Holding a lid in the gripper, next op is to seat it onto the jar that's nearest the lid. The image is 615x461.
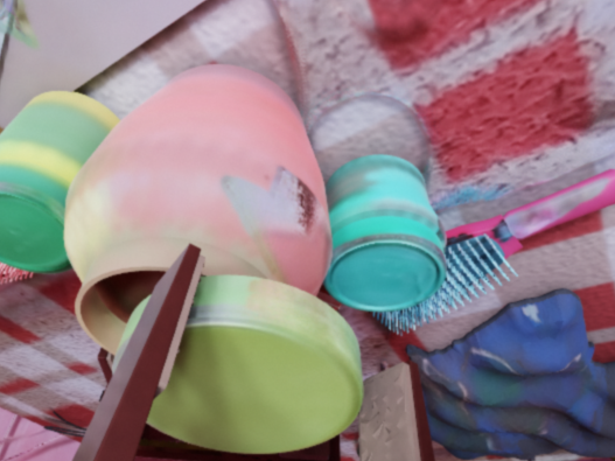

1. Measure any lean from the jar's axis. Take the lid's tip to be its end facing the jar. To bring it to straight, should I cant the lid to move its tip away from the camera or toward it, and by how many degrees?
Tip toward the camera, 7°
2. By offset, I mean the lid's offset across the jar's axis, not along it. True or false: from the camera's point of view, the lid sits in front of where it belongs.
True
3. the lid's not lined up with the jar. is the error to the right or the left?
to the right
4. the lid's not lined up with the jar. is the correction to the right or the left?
to the left
